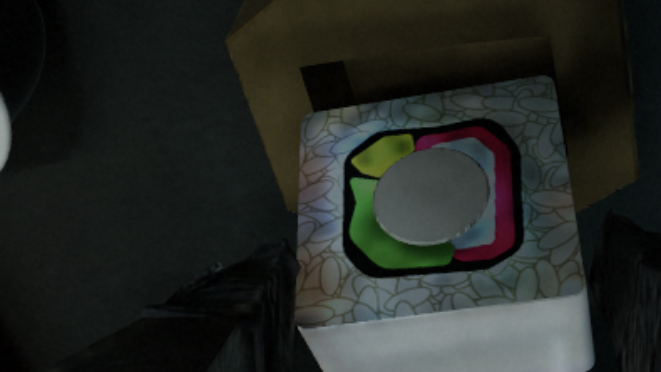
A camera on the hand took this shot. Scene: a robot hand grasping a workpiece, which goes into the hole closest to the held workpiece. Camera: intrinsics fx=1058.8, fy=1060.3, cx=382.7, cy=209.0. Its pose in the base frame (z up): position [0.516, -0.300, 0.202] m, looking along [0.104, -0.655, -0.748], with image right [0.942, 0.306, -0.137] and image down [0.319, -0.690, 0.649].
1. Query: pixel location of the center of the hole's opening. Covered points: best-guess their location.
[435, 113]
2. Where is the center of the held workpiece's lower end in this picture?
[437, 139]
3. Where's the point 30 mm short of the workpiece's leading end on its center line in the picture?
[448, 310]
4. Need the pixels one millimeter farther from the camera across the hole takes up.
5.2
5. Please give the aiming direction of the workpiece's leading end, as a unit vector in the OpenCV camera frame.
[-0.02, -0.81, 0.59]
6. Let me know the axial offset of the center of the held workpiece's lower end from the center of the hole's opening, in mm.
6.4 mm
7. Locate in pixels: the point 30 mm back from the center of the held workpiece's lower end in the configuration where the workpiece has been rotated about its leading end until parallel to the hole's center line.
[414, 277]
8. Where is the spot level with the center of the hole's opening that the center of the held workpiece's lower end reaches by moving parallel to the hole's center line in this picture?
[441, 114]
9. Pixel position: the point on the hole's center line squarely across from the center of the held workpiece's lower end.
[431, 137]
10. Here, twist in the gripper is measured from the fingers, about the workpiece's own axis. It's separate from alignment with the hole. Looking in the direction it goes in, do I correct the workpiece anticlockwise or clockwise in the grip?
clockwise
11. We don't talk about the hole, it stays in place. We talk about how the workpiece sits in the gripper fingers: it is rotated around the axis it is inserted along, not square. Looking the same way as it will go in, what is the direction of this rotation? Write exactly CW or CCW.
CCW
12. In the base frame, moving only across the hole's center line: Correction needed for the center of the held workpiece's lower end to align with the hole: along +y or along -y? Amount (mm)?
-y, 0.1 mm
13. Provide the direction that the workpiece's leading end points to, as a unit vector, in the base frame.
[-0.22, 0.17, -0.96]
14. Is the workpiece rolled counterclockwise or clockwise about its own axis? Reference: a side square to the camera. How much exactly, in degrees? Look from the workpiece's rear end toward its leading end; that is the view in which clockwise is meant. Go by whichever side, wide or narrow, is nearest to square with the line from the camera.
Counterclockwise, 7°
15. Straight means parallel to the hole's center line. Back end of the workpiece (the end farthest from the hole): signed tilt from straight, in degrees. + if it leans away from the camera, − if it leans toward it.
12°
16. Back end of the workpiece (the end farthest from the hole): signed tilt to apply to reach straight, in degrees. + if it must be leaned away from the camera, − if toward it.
-12°
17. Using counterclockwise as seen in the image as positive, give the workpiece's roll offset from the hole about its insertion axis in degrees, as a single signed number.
-2
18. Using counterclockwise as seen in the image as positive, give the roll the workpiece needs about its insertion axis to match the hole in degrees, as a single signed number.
2
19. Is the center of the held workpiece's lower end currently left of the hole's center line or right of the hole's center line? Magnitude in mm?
Right, 0.9 mm
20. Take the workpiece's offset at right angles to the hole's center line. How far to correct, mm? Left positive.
0.9 mm
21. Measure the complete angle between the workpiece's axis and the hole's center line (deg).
16°
